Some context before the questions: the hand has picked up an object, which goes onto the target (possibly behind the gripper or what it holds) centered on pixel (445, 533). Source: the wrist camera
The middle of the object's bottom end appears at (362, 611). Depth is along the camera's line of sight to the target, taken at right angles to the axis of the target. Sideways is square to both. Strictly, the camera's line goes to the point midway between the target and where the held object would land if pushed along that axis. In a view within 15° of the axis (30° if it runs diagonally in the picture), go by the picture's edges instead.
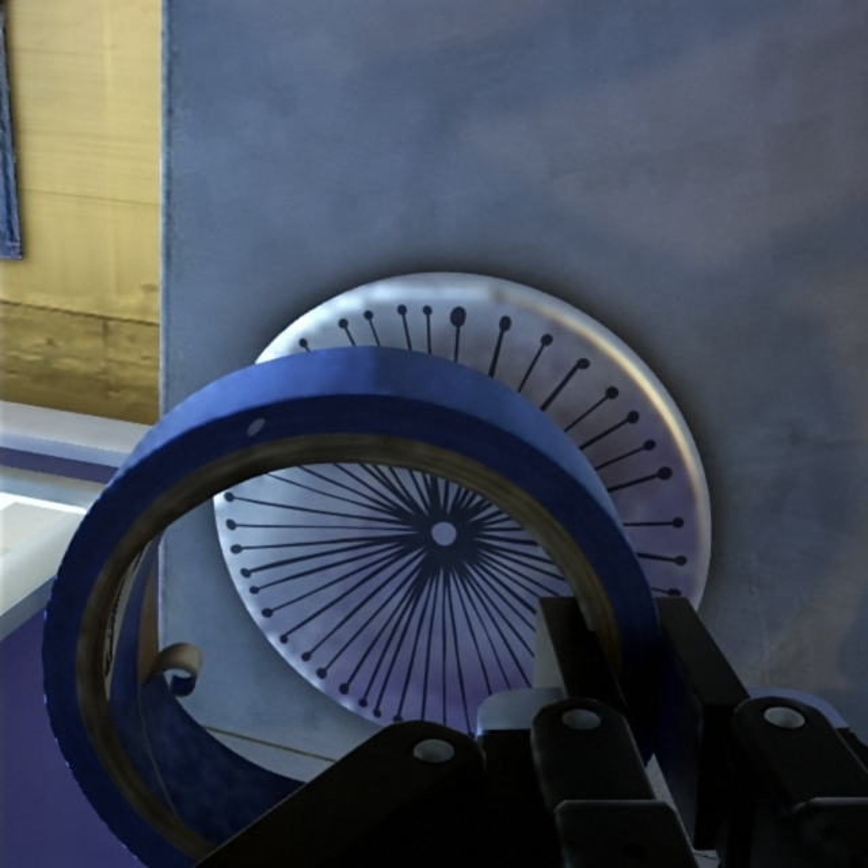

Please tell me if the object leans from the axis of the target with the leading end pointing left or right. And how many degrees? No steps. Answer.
14° left

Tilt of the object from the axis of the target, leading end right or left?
left

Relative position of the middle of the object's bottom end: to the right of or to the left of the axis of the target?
left

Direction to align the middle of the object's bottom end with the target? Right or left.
right

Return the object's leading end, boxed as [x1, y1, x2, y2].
[90, 347, 631, 827]

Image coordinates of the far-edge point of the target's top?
(338, 707)

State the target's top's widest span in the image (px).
512

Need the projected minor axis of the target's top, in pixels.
452

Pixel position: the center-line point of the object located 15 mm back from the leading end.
(358, 659)

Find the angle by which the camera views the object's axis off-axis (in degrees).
30

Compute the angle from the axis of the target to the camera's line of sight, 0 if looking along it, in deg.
28

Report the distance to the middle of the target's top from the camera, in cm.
20.7 cm

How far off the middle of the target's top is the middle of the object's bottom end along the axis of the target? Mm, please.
34.9 mm

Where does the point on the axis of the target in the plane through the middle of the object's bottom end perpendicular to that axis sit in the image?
(397, 617)

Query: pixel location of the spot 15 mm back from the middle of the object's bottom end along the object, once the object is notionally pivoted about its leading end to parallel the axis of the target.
(333, 656)

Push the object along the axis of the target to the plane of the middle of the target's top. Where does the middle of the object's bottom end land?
(415, 529)
